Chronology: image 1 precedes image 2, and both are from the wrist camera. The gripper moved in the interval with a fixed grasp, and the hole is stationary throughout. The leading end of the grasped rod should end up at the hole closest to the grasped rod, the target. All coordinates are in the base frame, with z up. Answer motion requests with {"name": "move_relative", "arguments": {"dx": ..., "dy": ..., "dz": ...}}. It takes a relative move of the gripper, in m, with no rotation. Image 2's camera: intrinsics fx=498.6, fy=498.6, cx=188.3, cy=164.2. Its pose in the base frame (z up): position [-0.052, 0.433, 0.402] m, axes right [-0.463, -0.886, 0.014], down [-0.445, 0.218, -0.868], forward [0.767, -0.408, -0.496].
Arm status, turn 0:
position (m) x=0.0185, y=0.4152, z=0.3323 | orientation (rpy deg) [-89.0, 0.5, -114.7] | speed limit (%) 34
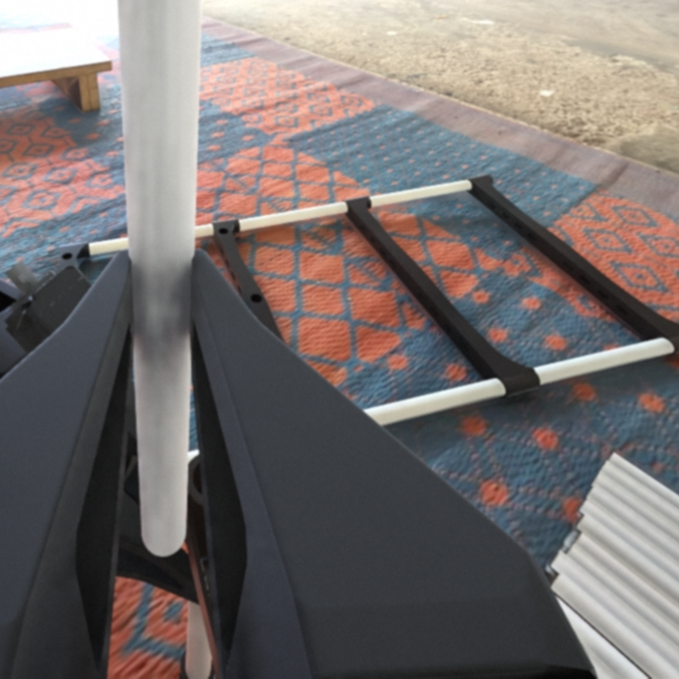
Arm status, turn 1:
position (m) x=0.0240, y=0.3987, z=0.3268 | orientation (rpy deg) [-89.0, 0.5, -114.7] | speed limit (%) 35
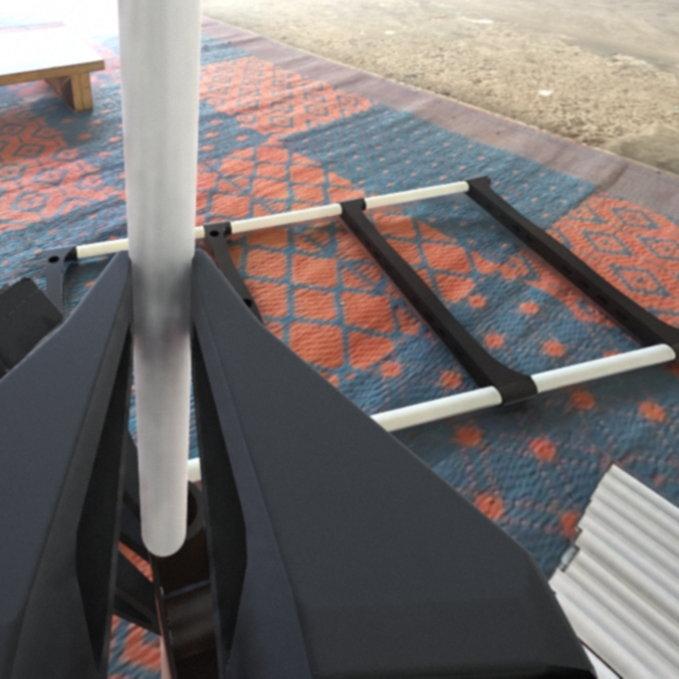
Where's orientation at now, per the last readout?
[-89.0, 0.5, -114.7]

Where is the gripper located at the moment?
x=0.0240, y=0.3987, z=0.3268

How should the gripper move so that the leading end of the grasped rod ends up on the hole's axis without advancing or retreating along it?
{"name": "move_relative", "arguments": {"dx": 0.0067, "dy": -0.0077, "dz": 0.0000}}

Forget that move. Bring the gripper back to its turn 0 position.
{"name": "move_relative", "arguments": {"dx": -0.0055, "dy": 0.0165, "dz": 0.0055}}

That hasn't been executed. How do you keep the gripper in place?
{"name": "move_relative", "arguments": {"dx": 0.0000, "dy": 0.0000, "dz": 0.0000}}
